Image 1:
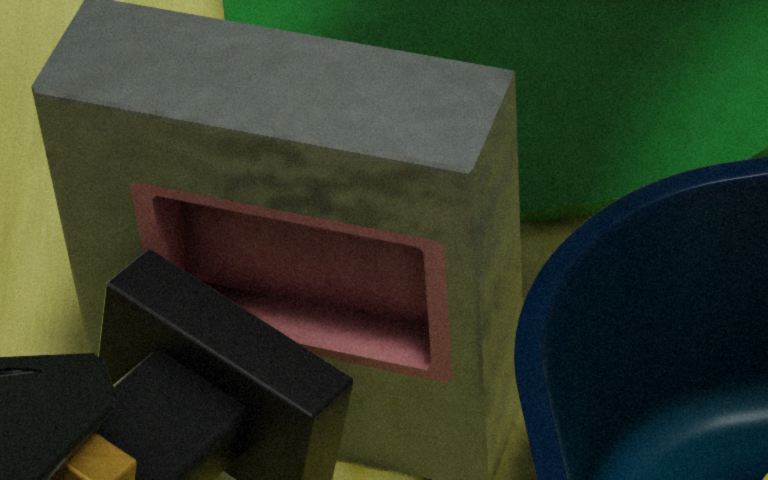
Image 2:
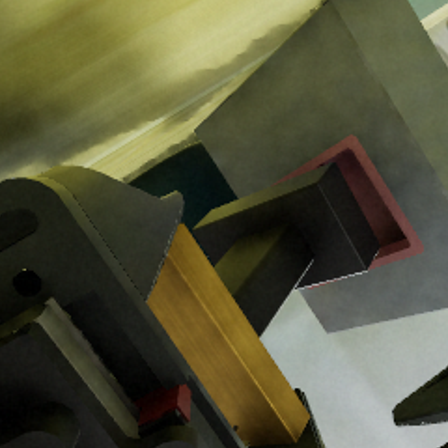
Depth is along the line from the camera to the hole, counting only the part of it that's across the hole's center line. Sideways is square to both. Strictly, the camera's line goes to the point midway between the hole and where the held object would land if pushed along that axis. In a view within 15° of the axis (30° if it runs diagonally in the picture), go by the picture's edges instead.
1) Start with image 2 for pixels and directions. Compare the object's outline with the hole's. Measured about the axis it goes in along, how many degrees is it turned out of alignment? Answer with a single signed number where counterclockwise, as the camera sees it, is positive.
-10 degrees
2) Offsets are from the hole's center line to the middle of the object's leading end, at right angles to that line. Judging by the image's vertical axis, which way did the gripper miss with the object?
Up
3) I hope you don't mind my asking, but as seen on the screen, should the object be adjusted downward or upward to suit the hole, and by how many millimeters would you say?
Downward, 6 mm
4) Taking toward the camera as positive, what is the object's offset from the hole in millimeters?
6 mm
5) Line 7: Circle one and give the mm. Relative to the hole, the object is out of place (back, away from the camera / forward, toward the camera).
Forward, toward the camera, 6 mm
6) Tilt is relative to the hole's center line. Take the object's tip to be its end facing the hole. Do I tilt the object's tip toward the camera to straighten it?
Yes.
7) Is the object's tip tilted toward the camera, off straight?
No.
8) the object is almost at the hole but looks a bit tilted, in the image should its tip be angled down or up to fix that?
its tip should be angled down.
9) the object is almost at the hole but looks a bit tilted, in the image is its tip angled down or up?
its tip is angled up.
